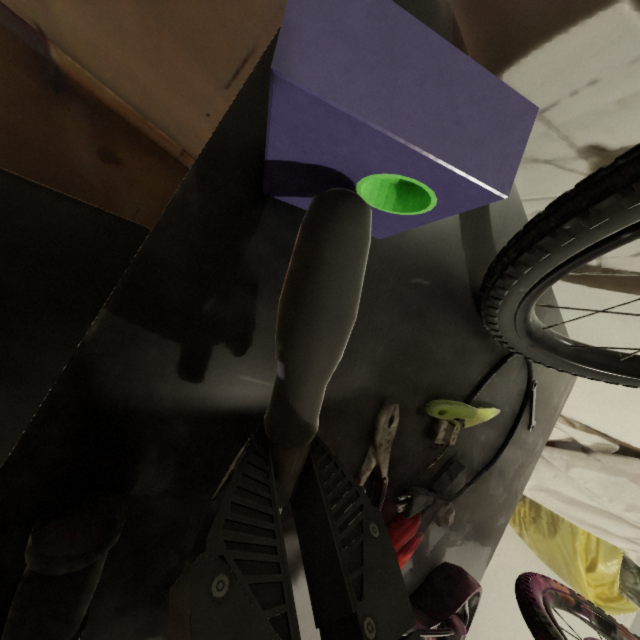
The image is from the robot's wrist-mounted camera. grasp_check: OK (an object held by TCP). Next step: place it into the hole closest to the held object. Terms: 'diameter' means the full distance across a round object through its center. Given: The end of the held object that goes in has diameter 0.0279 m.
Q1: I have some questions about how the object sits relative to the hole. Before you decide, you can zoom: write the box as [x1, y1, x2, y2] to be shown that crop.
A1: [160, 100, 500, 440]
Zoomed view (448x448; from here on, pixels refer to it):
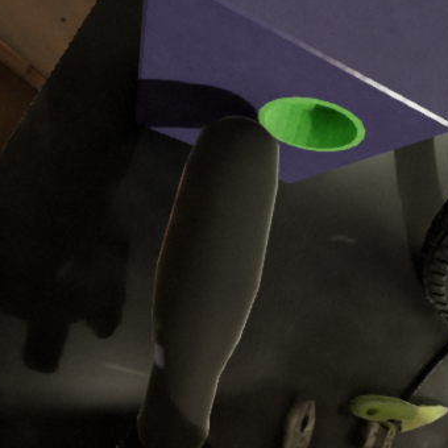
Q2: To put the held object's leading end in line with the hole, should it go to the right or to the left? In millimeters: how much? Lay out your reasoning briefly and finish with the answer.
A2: Leading end at [244, 126], hole at [309, 127]
Gap along the axis ≈ 5.0 mm
Pushed straight in, it lands at [249, 110]
Its miss has a component of 62.5 px to the left
Scale that way ≈ 3.21 px/mm
Offset = 62.5 / 3.21 = 19.5 mm
Final answer: 19.5 mm right
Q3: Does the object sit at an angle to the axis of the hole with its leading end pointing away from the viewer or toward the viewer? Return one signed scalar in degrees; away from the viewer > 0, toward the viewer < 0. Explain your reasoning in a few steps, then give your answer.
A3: If it were straight, the object would be seen about 68° from end-on
It's seen about 68° from end-on
Its tail end leans 68 - 68 = 0°
Final answer: 0
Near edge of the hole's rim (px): [321, 104]
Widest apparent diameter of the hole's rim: 94 px
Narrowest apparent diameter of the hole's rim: 44 px
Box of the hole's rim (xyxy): [264, 101, 357, 148]
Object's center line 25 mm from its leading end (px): [223, 204]
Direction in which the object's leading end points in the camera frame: [0.26, -0.96, -0.09]
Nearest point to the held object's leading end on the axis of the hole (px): [304, 143]
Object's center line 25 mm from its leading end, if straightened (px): [221, 204]
